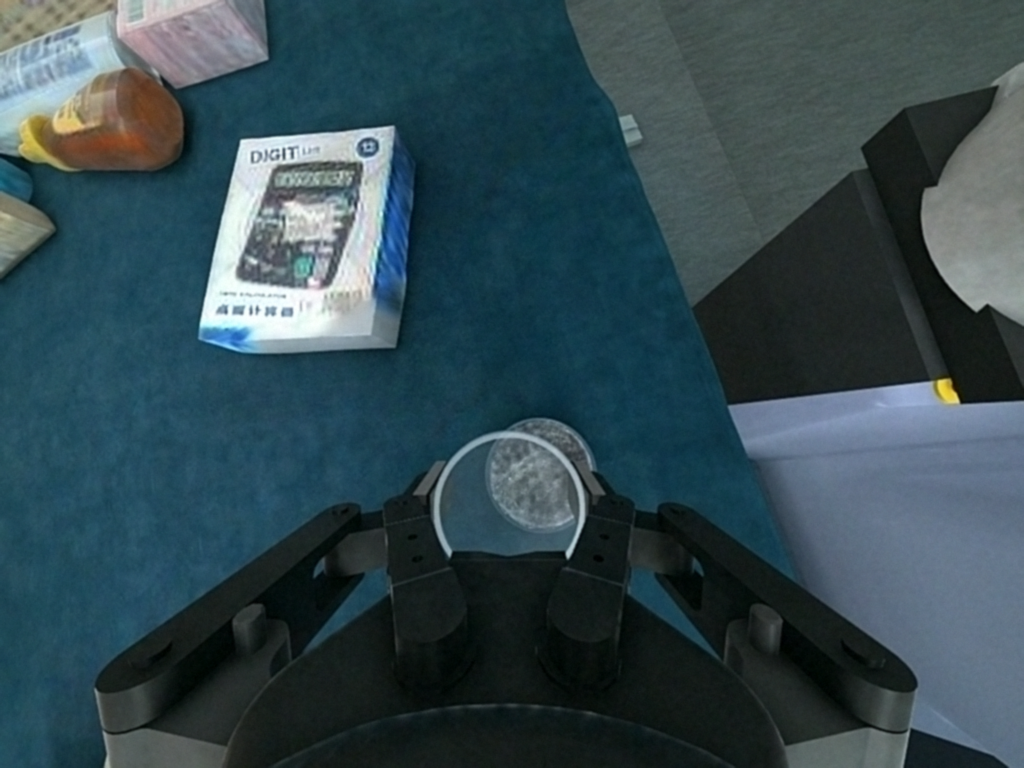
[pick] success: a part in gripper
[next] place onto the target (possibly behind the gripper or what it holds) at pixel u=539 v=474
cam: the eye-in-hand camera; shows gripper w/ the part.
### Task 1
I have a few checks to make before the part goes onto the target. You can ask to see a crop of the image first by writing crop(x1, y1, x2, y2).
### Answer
crop(420, 340, 720, 640)
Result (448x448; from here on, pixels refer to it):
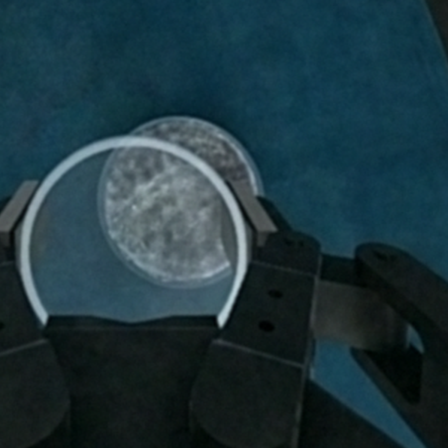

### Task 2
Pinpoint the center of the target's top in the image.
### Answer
[178, 200]

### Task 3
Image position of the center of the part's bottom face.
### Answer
[133, 242]

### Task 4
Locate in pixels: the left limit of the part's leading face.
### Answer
[26, 243]

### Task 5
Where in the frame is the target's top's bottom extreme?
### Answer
[180, 289]

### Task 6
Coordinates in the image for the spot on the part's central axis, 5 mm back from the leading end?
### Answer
[133, 249]

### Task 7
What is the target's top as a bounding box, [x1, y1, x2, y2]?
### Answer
[97, 116, 264, 288]

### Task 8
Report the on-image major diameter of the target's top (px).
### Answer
175

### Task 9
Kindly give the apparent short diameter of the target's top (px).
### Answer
166

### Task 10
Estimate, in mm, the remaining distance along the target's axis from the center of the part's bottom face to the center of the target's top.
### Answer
Can't tell exactly from nearly end-on: roughly 22 to 39 mm. A side view would settle it.

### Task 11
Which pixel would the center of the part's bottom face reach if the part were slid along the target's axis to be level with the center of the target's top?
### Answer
[147, 219]

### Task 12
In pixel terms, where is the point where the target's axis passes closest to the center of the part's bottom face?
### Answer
[174, 219]

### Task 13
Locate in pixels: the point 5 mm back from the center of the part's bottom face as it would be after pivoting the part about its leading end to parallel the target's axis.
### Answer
[131, 247]

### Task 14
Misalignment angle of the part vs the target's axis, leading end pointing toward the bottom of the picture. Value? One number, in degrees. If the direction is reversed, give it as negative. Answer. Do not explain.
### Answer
-4

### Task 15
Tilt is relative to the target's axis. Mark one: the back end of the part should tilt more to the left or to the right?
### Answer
left

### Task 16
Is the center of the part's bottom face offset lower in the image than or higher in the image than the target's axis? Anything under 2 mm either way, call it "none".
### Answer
lower
